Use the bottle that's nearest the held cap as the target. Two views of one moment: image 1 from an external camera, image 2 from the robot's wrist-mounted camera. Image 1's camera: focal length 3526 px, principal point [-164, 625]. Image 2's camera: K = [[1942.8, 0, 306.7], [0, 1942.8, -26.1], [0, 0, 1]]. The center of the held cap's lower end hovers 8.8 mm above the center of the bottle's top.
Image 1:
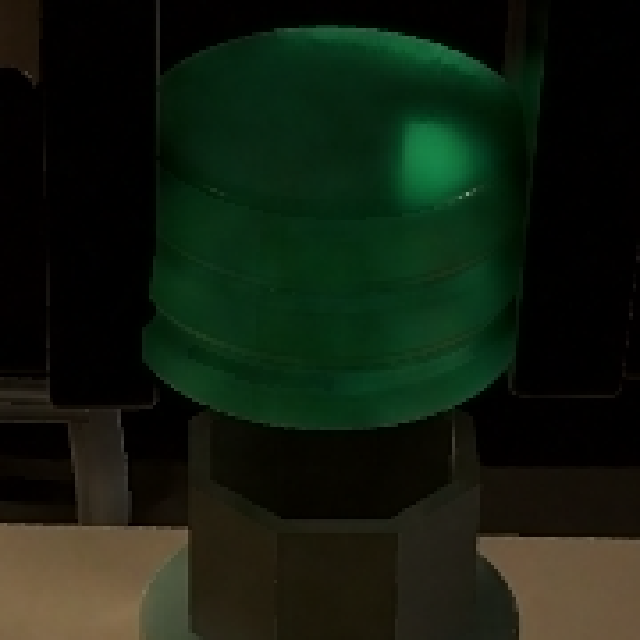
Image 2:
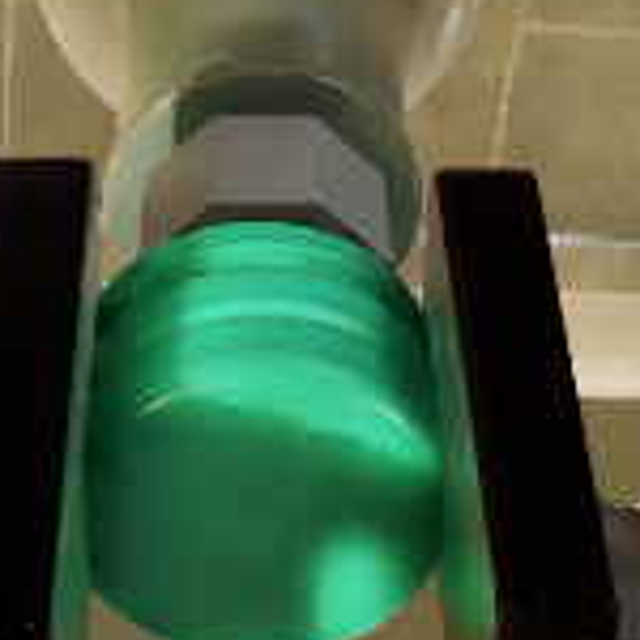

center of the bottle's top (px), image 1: [332, 451]
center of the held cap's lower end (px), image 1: [323, 324]
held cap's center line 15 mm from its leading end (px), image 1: [333, 120]
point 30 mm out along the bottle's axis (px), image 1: [342, 41]
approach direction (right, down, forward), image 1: [0.06, 0.80, 0.59]
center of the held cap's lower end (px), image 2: [254, 367]
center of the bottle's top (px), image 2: [264, 309]
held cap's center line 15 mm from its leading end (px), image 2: [260, 521]
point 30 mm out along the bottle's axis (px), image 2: [267, 612]
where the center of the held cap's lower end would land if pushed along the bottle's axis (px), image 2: [254, 291]
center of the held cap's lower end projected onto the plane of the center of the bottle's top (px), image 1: [320, 437]
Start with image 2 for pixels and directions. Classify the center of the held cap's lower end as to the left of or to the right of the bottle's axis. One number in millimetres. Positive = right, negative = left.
-1
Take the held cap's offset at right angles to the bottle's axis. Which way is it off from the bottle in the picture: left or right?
Left
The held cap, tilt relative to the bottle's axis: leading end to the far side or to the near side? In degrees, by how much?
near side, 0.5°
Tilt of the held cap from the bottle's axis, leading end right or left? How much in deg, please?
left, 1.3°
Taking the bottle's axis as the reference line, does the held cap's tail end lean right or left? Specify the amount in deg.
right, 1.3°
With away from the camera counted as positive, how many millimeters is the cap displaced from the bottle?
-2 mm
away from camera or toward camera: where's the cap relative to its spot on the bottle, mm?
toward camera, 2 mm
